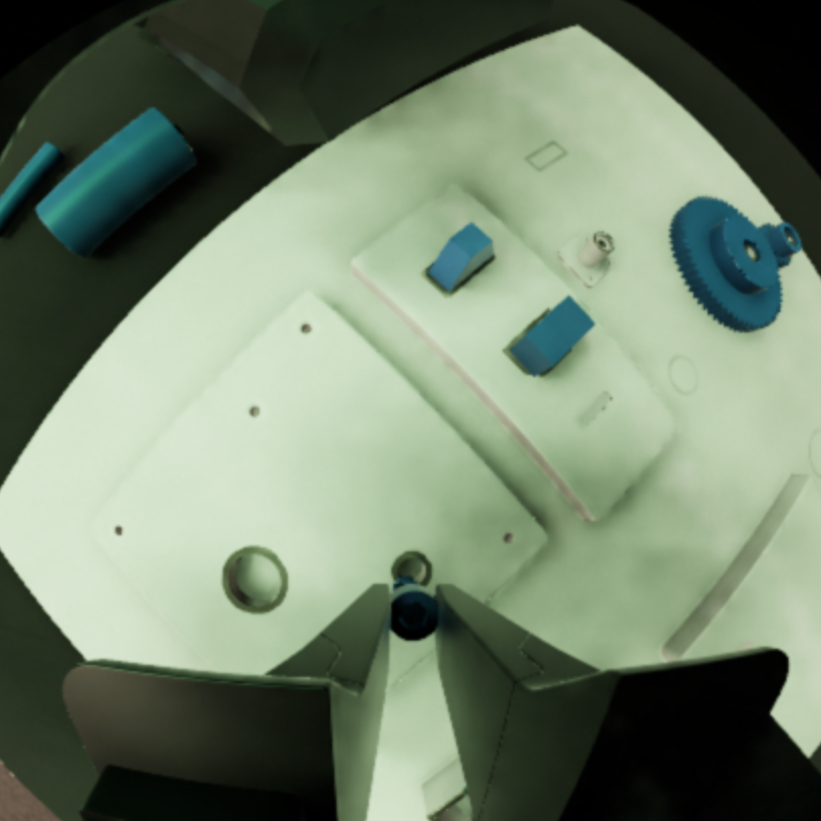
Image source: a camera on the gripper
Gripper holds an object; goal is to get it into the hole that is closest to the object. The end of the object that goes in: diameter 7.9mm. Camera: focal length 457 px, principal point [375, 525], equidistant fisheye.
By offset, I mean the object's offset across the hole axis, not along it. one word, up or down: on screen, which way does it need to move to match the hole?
up
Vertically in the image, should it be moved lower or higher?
Higher
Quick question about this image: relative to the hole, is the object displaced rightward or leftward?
It's displaced leftward.
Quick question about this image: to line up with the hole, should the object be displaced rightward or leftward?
It should be displaced rightward.
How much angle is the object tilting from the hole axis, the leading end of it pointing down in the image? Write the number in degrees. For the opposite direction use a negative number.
0.7
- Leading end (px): [405, 588]
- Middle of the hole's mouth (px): [412, 571]
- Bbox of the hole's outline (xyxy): [397, 557, 426, 585]
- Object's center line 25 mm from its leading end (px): [413, 613]
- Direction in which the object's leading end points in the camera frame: [0.00, -0.09, 1.00]
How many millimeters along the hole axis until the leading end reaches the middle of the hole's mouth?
Hard to tell when looking along the axis: roughly 0 to 13 mm. A look from the side would settle it.
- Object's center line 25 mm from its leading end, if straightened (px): [413, 614]
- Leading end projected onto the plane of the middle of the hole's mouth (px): [403, 582]
